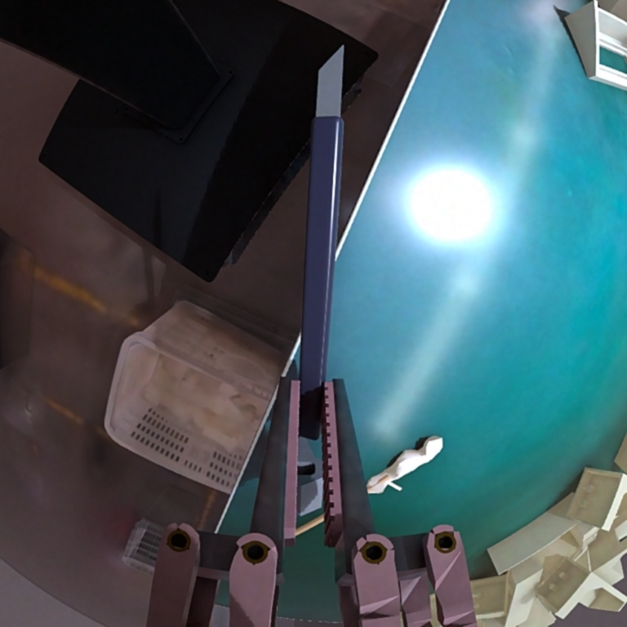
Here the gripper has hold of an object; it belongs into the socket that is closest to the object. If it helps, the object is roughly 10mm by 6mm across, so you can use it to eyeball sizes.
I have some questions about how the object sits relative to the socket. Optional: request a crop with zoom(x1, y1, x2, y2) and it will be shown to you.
zoom(200, 330, 350, 480)
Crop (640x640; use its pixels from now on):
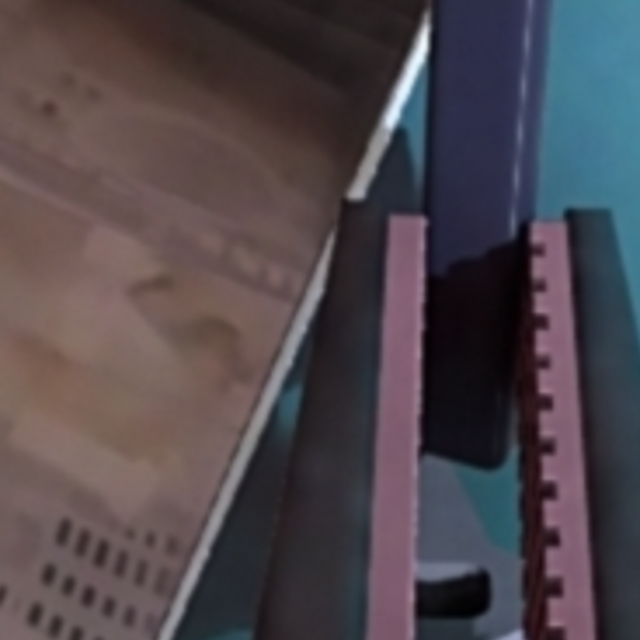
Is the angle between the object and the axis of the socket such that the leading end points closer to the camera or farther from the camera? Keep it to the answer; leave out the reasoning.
farther
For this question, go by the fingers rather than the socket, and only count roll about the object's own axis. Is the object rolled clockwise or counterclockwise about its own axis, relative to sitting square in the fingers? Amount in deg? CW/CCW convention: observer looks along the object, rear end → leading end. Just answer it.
22° clockwise
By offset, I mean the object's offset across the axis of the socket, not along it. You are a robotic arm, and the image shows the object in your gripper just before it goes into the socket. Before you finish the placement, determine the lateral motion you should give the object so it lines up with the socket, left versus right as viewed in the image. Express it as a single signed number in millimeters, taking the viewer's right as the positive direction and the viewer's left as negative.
-2.8 mm
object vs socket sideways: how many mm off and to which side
2.8 mm, right
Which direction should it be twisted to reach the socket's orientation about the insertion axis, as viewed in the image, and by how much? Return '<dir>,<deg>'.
counterclockwise,21
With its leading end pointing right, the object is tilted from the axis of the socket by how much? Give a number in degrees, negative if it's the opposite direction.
-1
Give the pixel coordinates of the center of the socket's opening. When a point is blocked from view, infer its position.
(432, 589)
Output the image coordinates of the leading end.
(463, 453)
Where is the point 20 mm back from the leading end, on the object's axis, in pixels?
(473, 291)
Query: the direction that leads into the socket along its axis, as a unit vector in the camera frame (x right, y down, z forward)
[-0.03, 0.96, 0.29]
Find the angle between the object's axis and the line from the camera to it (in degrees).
49
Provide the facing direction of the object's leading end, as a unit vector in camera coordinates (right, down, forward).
[-0.06, 0.95, 0.32]
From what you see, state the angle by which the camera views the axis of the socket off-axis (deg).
45
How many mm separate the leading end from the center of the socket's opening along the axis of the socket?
20.1 mm
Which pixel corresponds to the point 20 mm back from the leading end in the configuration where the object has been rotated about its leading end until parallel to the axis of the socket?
(469, 288)
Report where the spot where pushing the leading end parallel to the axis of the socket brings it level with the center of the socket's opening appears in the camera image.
(458, 591)
